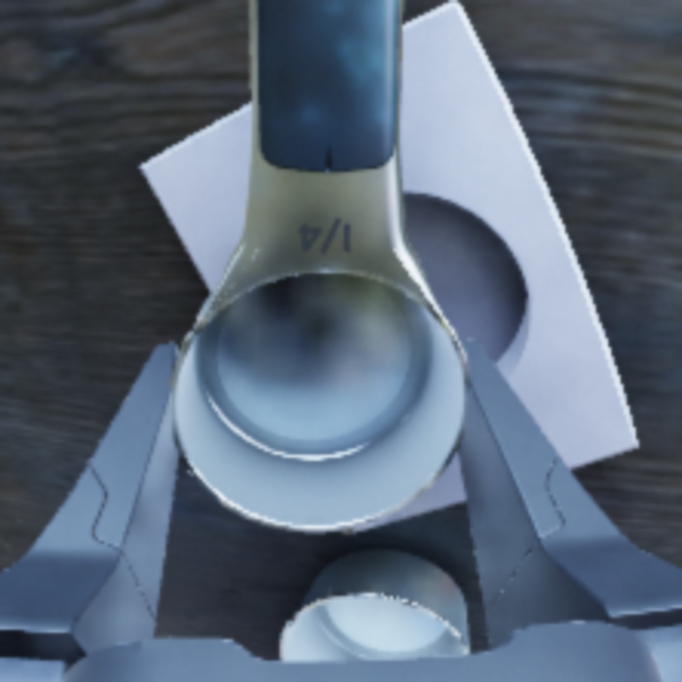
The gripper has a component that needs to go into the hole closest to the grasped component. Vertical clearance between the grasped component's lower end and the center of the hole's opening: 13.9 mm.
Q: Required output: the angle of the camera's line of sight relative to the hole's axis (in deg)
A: 22 degrees
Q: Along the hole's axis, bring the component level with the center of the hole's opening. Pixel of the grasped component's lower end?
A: x=326, y=331
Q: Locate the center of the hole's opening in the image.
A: x=406, y=314
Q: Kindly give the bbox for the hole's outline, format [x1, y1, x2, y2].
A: [286, 192, 529, 423]
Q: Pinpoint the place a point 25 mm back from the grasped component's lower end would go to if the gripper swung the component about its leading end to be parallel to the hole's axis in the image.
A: x=285, y=407
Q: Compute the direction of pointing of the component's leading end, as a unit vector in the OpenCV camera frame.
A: [0.04, -0.45, 0.89]
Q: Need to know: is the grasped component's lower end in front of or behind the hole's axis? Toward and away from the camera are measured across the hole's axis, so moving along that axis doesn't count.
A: behind
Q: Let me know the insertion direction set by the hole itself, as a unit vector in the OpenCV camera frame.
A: [0.32, -0.43, 0.85]
